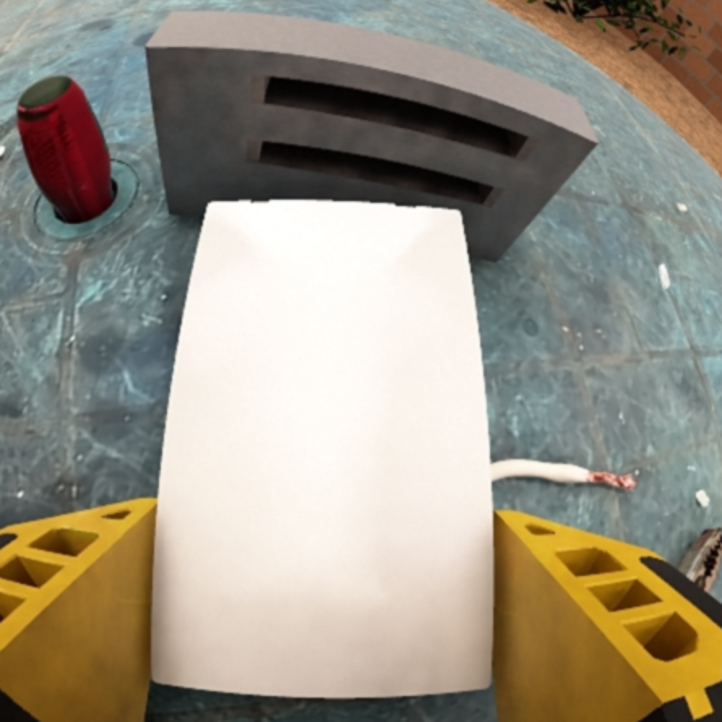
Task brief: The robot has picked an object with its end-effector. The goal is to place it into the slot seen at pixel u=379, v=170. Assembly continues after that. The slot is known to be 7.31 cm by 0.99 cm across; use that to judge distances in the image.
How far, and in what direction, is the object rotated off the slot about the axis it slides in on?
10 degrees counterclockwise

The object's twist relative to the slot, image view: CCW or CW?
CCW

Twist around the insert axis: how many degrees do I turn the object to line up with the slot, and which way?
10°, clockwise

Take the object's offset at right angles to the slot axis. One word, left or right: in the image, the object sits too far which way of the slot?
left

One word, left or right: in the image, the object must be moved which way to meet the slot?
right
